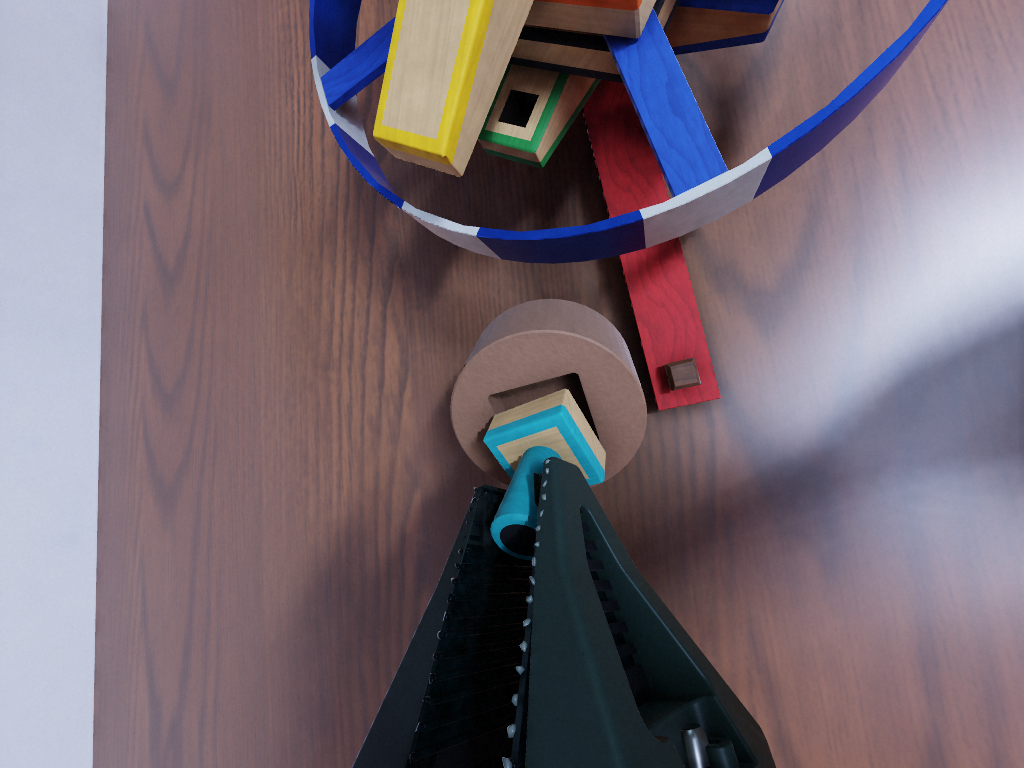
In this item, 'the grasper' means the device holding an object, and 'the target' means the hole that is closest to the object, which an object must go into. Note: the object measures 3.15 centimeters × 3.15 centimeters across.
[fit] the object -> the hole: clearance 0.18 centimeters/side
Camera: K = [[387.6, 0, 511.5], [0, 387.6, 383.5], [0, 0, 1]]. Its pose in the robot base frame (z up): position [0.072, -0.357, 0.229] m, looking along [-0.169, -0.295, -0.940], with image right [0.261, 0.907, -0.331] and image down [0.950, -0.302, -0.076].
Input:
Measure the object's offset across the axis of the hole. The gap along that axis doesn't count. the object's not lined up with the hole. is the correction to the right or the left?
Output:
to the left
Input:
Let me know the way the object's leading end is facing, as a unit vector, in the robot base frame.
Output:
[-0.57, 0.13, -0.81]
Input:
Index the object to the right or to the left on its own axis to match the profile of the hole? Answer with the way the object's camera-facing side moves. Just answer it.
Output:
right
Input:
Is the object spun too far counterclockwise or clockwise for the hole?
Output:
Counterclockwise
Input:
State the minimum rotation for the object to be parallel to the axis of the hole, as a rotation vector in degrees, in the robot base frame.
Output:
[-6, -1, 4]
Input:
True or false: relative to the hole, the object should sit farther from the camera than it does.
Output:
False
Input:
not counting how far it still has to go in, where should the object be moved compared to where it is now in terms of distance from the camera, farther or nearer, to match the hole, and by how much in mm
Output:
nearer, 1 mm
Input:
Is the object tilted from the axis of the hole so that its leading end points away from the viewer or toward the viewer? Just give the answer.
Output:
toward
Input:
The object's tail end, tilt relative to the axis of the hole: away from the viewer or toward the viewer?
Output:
away
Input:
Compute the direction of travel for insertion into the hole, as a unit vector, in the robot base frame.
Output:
[-0.57, 0.00, -0.82]
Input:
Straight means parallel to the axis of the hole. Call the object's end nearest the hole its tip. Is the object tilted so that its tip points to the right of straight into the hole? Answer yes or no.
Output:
yes
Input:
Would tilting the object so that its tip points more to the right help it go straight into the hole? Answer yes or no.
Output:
no
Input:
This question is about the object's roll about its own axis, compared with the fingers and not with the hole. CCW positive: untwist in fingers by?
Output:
+6.3°
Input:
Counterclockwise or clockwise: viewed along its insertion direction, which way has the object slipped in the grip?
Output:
It has slipped clockwise in the grip.
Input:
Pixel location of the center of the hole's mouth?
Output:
[545, 422]
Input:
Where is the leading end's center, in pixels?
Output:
[549, 433]
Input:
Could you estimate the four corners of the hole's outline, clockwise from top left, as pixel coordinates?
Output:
[486, 395], [577, 371], [602, 448], [518, 466]
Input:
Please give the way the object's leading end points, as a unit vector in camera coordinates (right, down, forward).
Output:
[0.24, -0.52, 0.82]
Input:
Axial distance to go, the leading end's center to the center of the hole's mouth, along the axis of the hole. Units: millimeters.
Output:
5 mm
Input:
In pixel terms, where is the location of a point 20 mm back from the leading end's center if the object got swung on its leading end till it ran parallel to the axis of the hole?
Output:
[547, 468]
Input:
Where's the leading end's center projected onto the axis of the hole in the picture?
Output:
[544, 430]
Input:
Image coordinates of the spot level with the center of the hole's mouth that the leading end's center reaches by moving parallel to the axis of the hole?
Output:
[550, 424]
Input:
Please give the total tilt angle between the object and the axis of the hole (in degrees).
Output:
7.4
